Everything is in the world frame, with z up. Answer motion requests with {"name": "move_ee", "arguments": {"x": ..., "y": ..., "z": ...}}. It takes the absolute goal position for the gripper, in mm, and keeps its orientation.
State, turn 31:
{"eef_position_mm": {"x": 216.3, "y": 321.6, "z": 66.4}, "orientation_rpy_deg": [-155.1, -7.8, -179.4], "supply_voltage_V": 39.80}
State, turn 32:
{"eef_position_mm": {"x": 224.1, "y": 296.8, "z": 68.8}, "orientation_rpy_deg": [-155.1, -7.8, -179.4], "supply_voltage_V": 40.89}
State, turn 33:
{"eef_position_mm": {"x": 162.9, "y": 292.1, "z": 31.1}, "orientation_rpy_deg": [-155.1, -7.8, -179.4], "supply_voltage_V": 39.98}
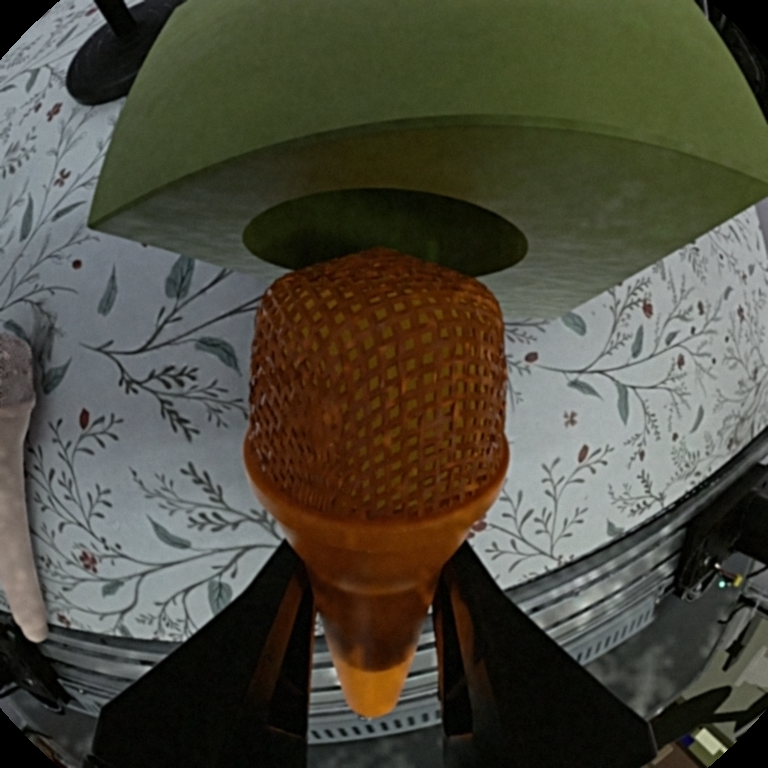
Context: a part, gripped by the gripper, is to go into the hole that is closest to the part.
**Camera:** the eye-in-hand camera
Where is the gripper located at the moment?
{"x": 162.9, "y": 292.1, "z": 31.1}

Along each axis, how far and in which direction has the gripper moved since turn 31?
{"x": -53.4, "y": -29.5, "z": -35.3}
